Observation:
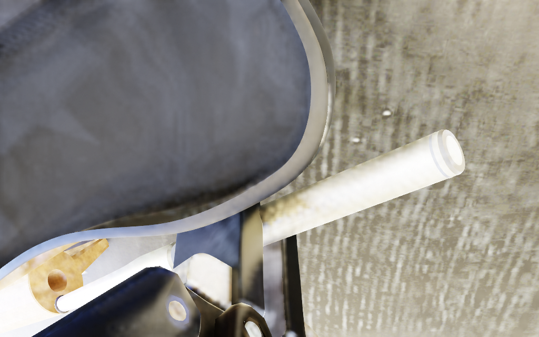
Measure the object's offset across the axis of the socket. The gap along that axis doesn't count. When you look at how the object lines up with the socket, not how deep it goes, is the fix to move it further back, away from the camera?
Yes

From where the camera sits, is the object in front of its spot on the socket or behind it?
in front

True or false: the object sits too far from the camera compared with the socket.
False

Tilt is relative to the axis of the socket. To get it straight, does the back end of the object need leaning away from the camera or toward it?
Away from the camera

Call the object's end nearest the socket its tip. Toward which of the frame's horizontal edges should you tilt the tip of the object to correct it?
Toward the top edge

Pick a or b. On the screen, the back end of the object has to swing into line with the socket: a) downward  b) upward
a

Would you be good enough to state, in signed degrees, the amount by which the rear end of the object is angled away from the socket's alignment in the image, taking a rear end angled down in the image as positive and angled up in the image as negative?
-2°

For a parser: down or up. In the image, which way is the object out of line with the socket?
down

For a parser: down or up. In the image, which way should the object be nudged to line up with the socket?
up
